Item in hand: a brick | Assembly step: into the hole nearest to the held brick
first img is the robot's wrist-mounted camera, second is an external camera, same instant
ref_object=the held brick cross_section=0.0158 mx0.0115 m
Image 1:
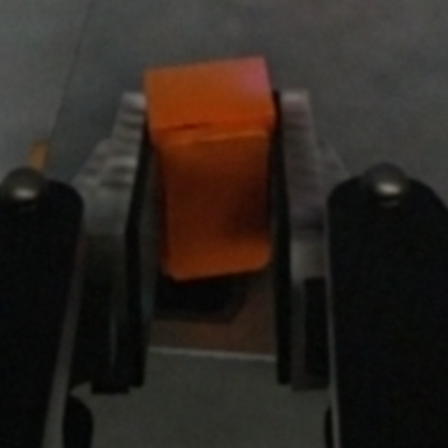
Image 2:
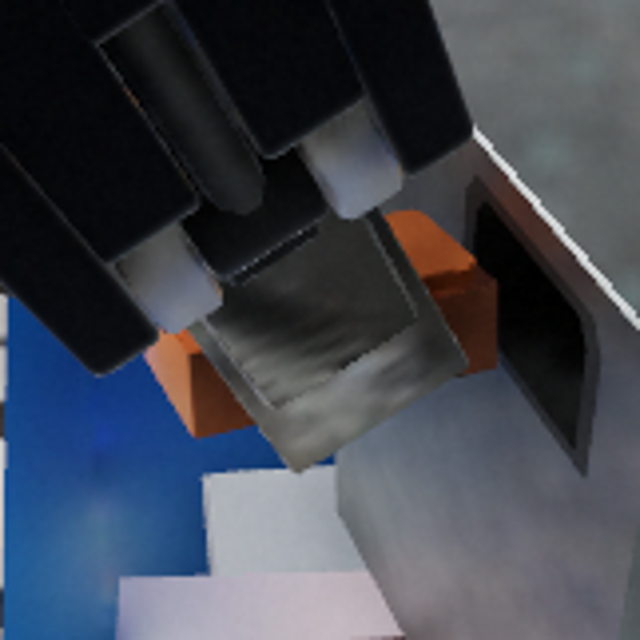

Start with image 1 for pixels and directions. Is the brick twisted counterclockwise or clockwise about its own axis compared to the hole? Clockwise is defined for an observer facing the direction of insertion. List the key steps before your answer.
Across its leading end, its midline runs from [159, 252] to [269, 237]
Matched to the hole, that would run from [159, 240] to [269, 248]
So it's rolled about 14° counterclockwise
Answer: counterclockwise
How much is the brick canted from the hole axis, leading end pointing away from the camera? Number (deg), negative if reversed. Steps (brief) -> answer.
Leading end at [214, 244]
30 mm back along its center line: [209, 106]
If it were straight, that would be at [211, 94]
The difference has a component of 11.5 px toward the camera
At about 5.65 px/mm, that's 11.5 / 5.65 = 2.0 mm
Its tail end leans asin(2.0 / 30) = 4° that way, so its leading end points away from the camera
Answer: +4
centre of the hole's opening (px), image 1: [162, 258]
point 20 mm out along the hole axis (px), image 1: [157, 163]
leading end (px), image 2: [460, 281]
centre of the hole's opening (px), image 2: [524, 317]
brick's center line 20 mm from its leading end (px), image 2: [275, 323]
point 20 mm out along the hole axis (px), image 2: [333, 371]
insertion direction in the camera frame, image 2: [0.96, -0.25, 0.10]
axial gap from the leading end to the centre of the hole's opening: 2.9 mm
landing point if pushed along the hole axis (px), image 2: [487, 273]
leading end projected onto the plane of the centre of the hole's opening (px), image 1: [214, 257]
